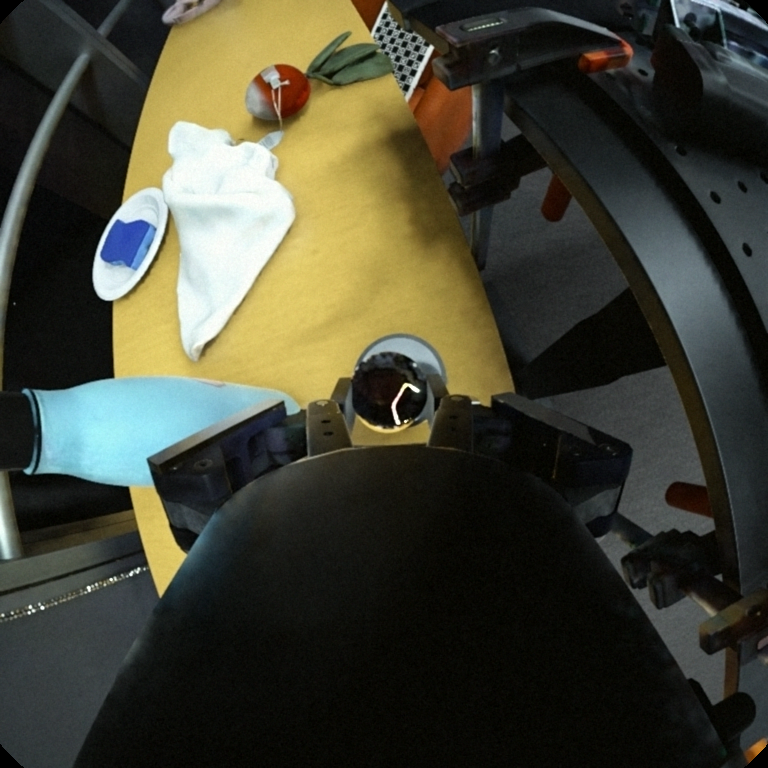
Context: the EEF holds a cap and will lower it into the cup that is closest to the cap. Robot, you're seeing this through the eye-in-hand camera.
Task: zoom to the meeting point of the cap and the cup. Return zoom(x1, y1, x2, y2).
zoom(300, 310, 490, 500)
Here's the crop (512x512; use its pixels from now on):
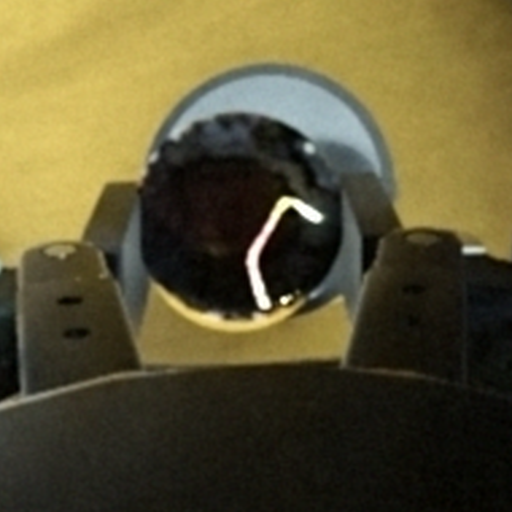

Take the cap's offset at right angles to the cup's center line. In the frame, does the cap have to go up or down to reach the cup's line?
It has to go up in the frame.

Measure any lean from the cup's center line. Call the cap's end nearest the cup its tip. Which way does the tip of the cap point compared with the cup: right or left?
Left

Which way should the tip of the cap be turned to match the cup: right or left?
Right

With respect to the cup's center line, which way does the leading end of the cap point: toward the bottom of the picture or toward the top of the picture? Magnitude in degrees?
Down, 5°

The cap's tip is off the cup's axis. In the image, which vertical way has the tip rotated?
Down
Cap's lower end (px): (235, 238)
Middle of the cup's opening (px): (266, 190)
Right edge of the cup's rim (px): (382, 187)
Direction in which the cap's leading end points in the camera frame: [-0.02, 0.17, 0.99]

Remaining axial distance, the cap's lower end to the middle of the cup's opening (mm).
Can't tell exactly when looking along the axis: about 13 to 36 mm. A look from the side would settle it.
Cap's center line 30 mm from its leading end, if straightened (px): (197, 230)
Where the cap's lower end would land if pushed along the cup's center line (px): (254, 242)
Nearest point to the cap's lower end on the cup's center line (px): (247, 181)
